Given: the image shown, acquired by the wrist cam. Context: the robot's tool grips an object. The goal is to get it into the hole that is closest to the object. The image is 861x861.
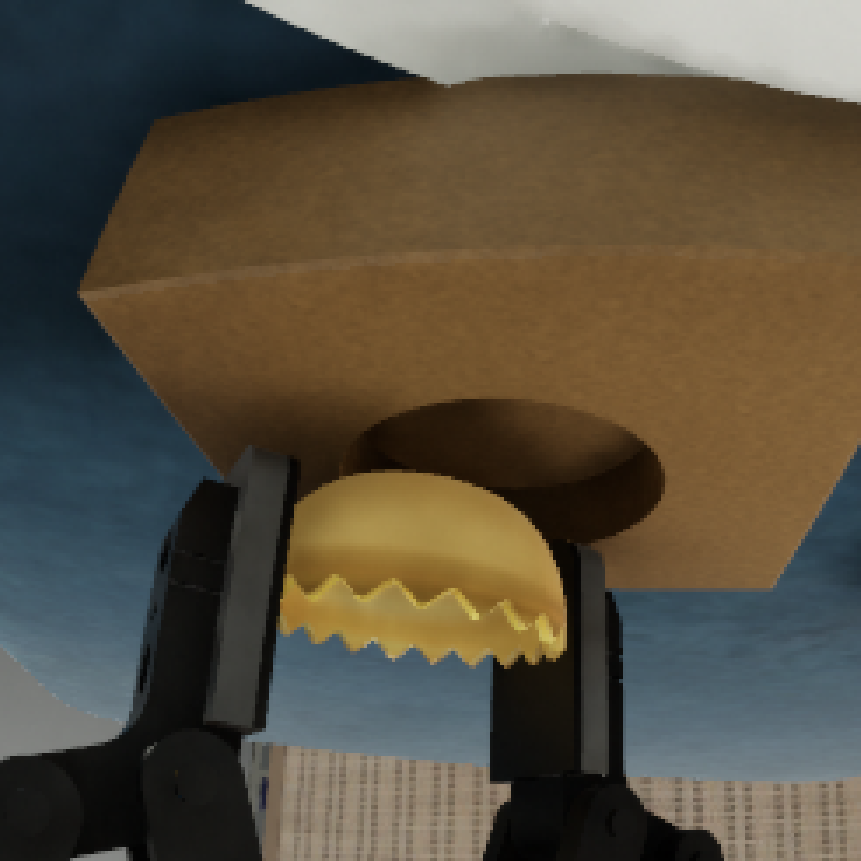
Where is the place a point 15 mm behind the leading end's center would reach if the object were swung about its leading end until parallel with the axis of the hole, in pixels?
(415, 592)
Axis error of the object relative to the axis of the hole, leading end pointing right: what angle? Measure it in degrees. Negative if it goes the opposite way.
3
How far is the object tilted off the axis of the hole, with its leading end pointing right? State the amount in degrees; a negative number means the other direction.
3
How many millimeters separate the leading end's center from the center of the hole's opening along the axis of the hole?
2 mm
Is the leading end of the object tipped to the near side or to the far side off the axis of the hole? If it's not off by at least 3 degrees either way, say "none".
near side
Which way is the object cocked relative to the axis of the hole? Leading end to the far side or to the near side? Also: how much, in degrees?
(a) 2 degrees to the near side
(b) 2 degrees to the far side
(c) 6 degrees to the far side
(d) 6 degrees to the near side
d
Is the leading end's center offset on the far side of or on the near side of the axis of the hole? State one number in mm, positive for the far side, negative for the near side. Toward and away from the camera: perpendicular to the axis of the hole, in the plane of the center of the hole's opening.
1
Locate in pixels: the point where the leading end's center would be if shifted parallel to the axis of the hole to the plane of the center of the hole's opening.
(423, 487)
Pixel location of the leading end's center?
(422, 499)
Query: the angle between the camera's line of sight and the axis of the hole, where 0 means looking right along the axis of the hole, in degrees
63
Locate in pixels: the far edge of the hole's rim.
(492, 551)
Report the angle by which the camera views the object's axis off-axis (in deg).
70
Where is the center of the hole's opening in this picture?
(502, 488)
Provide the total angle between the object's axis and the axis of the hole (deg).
7
